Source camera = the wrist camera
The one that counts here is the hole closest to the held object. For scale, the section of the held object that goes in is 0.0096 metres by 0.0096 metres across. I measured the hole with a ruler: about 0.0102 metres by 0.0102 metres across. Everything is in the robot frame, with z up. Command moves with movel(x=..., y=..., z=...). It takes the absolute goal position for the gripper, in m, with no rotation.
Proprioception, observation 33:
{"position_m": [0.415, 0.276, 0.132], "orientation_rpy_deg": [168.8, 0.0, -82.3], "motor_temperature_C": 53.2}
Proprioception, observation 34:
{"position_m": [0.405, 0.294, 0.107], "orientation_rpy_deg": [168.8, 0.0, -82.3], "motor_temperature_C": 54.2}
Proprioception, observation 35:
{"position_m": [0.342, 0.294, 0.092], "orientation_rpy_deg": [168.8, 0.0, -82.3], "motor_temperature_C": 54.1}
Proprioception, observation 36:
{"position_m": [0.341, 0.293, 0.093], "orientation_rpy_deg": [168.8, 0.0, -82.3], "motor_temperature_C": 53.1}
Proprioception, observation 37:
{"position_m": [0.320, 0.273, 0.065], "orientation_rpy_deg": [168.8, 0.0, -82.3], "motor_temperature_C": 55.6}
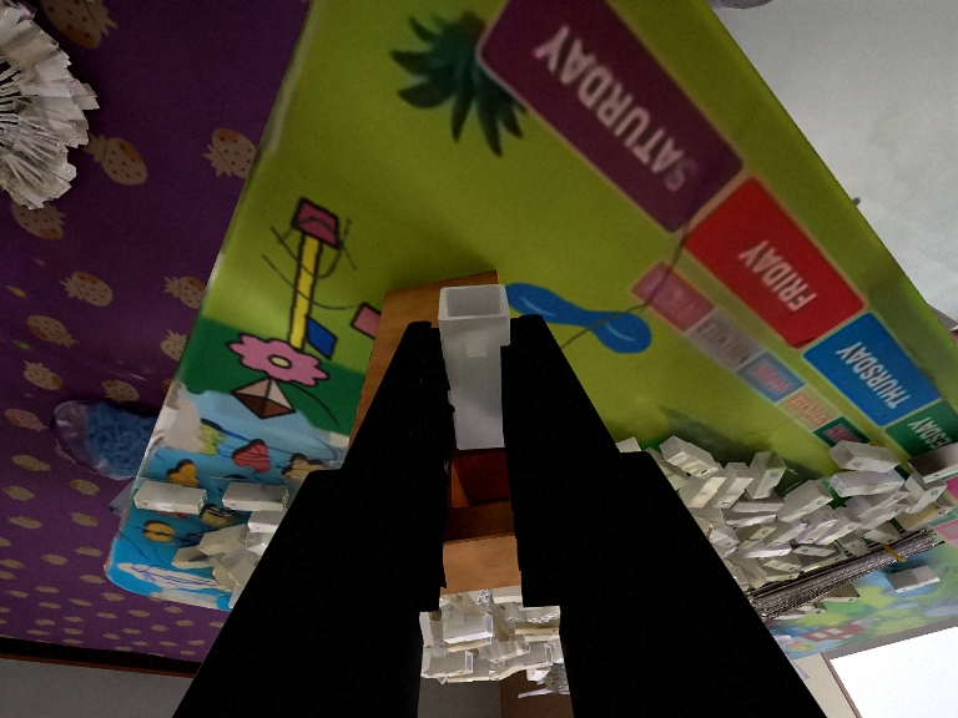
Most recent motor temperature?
55.6 C
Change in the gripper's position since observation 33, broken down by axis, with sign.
[-0.095, -0.003, -0.067]
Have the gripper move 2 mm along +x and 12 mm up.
movel(x=0.322, y=0.273, z=0.077)
